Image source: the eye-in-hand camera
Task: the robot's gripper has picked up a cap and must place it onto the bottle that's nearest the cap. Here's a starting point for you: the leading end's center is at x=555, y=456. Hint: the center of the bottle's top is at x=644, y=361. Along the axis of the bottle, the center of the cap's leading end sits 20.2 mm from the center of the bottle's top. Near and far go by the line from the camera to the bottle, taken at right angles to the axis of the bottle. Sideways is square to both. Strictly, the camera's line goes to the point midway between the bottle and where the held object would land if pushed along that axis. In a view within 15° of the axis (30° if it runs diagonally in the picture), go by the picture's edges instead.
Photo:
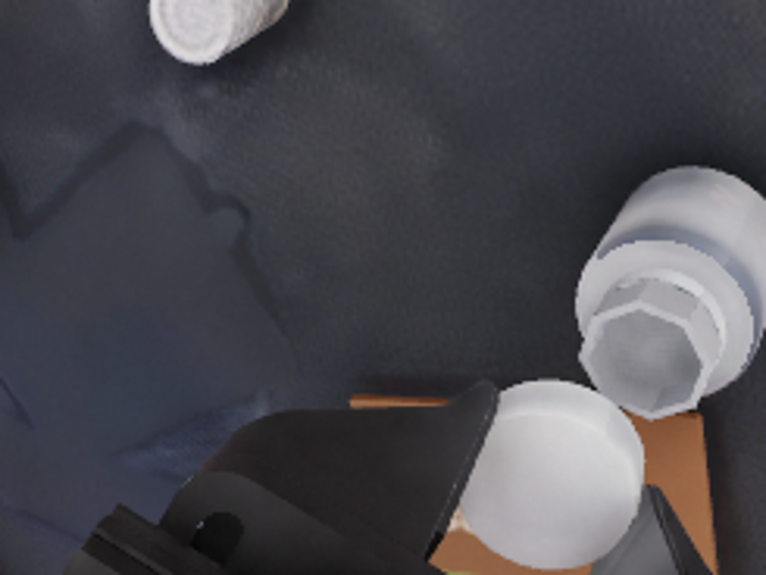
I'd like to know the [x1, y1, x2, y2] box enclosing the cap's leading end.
[468, 375, 644, 530]
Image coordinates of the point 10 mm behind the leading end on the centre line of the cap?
x=545, y=491
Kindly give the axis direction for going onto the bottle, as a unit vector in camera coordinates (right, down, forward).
[0.35, -0.57, 0.74]
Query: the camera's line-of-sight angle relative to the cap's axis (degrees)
32.0°
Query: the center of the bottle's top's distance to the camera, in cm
19.8 cm
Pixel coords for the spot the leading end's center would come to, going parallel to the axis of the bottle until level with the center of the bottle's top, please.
x=595, y=385
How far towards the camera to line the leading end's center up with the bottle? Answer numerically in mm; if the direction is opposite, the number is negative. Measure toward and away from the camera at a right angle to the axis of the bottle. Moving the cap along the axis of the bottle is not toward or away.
8.7
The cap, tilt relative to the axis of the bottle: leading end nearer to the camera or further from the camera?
further
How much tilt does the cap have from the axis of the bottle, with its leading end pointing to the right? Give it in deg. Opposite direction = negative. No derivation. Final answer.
-7.0
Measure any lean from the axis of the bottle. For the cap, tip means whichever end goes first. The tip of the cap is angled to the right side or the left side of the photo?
It is angled to the left side.
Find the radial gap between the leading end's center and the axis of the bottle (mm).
10.1 mm
